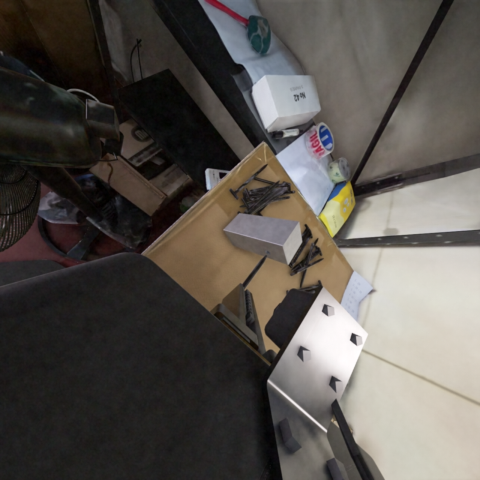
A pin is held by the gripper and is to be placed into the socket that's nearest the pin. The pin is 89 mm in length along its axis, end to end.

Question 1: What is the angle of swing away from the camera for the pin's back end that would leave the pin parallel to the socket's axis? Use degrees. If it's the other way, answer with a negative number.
1

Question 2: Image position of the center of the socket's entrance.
(267, 252)

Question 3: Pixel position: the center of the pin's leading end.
(266, 255)

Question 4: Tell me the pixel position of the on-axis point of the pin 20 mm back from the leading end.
(256, 269)

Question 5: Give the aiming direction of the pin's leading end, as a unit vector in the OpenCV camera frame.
[0.61, -0.67, 0.43]

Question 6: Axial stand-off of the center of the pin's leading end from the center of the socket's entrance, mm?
5.9 mm

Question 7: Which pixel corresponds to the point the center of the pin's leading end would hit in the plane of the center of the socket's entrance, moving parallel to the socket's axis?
(269, 251)

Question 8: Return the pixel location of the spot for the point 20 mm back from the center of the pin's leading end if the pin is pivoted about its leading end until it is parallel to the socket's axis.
(256, 269)
